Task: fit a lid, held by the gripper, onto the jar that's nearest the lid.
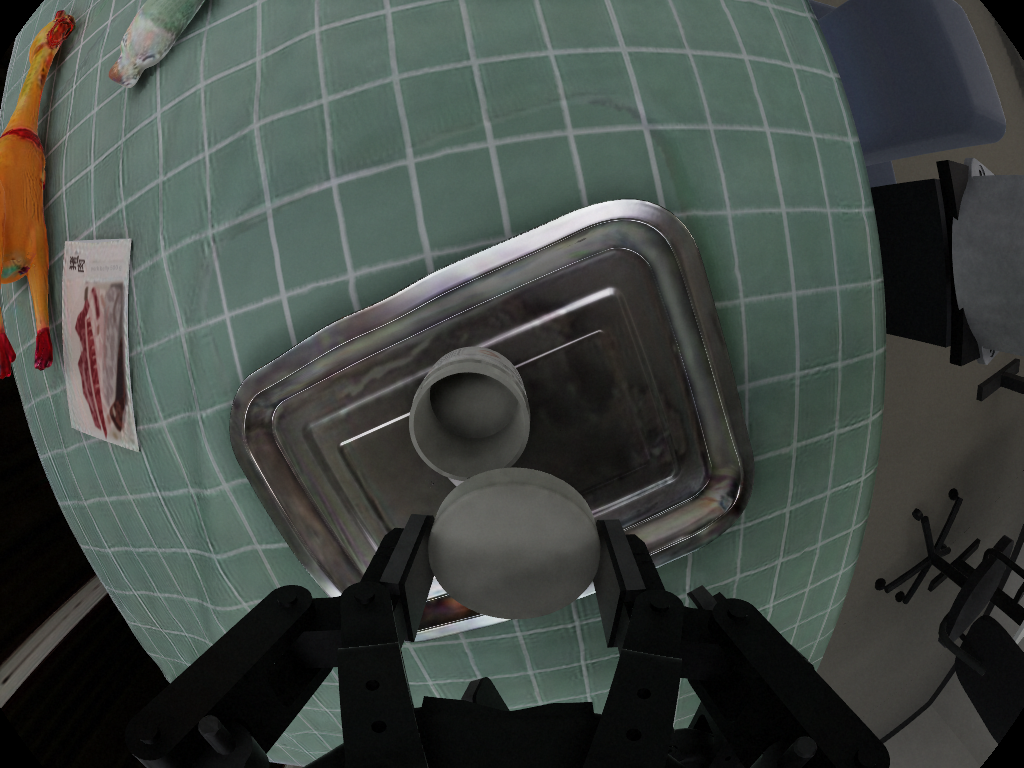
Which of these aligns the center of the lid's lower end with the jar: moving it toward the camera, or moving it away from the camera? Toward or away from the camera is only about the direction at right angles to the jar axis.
toward
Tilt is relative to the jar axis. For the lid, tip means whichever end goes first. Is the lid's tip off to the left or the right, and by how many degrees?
The right, 4°
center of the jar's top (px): (468, 427)
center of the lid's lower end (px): (514, 539)
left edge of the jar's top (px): (408, 425)
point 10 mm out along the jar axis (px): (467, 436)
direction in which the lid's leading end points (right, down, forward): [0.03, -0.24, 0.97]
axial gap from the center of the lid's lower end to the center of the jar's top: 35 mm
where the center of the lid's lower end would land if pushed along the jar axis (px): (510, 490)
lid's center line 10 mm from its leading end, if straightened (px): (516, 558)
